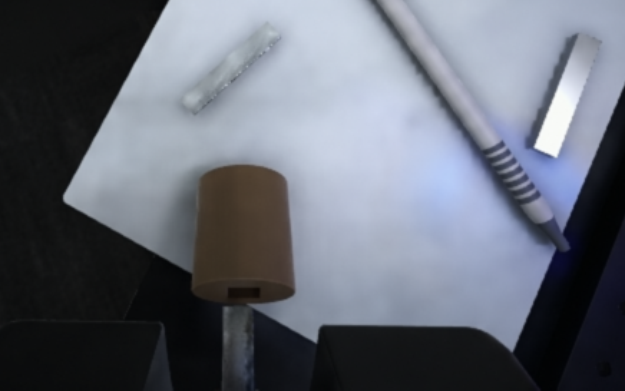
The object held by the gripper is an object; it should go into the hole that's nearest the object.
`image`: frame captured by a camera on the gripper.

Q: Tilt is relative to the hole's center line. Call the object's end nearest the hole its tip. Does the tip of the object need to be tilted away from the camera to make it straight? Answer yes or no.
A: yes
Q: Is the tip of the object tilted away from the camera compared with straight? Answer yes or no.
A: no
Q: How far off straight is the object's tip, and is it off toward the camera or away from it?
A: 11°, toward the camera
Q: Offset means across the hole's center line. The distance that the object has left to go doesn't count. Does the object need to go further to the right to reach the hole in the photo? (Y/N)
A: Y
